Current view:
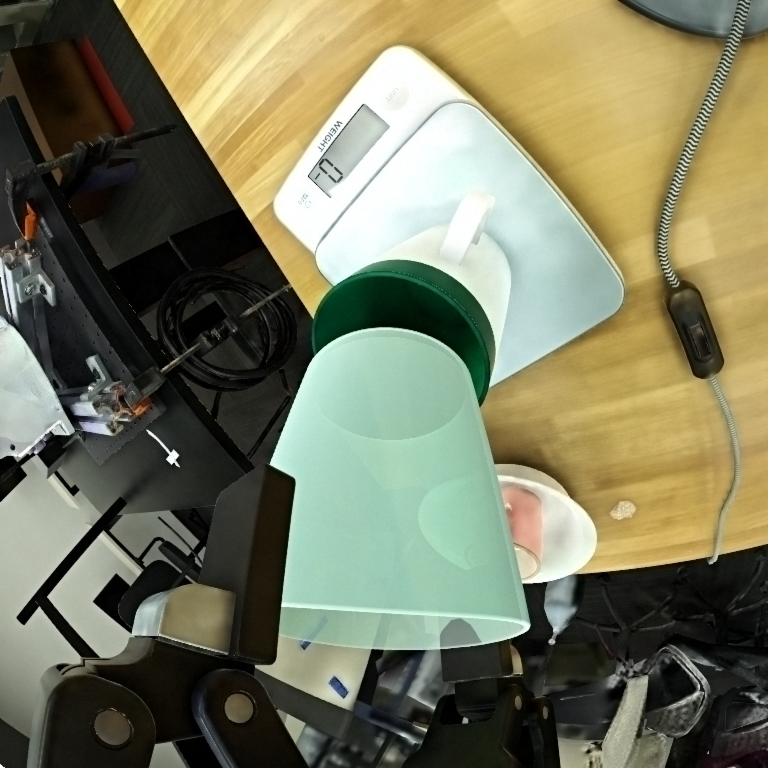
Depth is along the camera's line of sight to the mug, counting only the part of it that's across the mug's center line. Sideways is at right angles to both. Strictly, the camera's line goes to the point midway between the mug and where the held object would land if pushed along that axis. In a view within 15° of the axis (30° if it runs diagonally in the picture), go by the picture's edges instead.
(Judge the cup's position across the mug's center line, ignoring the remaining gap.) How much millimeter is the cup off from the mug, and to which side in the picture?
4 mm to the right
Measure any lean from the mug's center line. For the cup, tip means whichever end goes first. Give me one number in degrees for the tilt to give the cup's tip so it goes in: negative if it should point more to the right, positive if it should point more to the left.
-23°
